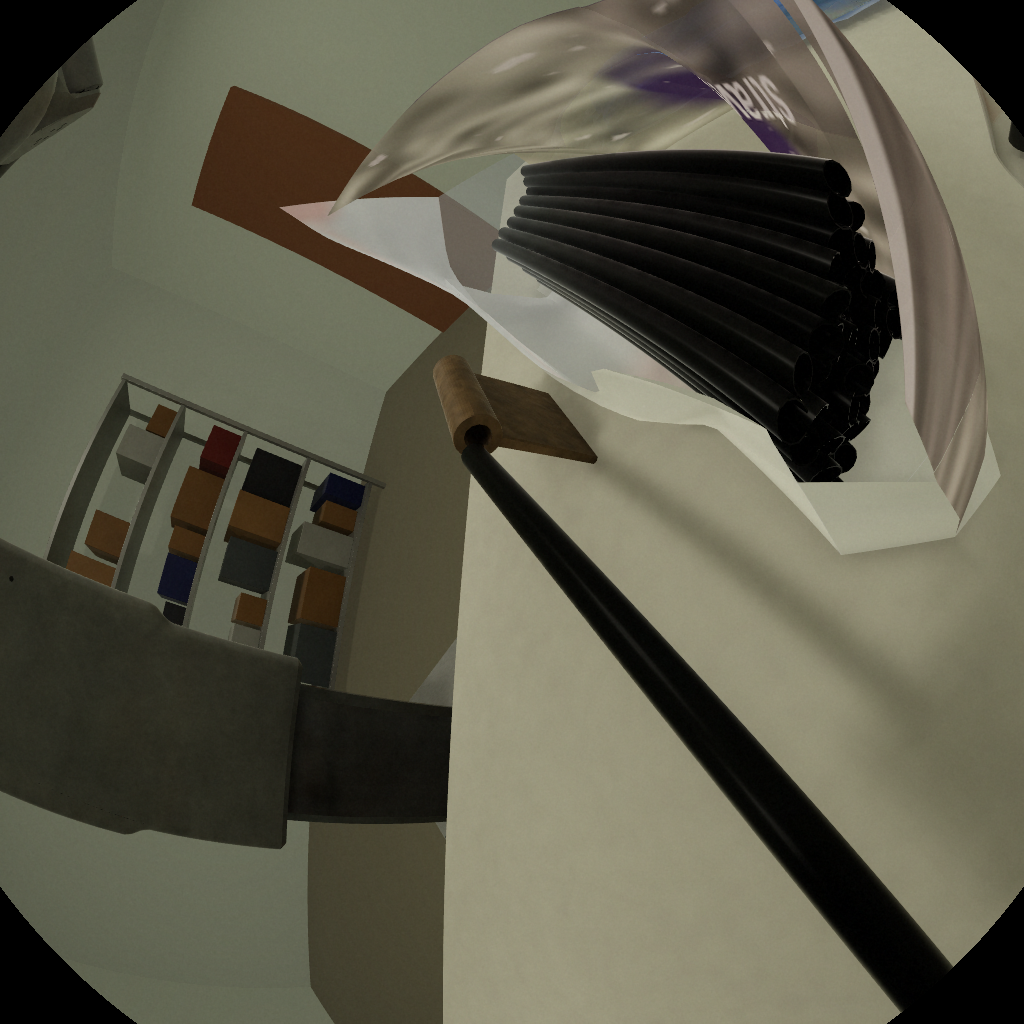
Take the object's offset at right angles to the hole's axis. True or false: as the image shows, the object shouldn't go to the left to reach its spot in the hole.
True

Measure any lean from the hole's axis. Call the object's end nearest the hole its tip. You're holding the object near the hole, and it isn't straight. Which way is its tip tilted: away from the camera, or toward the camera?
away

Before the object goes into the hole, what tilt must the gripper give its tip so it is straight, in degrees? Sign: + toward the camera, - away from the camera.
+8°

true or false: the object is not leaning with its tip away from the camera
false

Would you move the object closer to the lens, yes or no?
Yes

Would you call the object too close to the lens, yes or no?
No

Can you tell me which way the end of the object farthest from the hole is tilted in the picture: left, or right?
Right
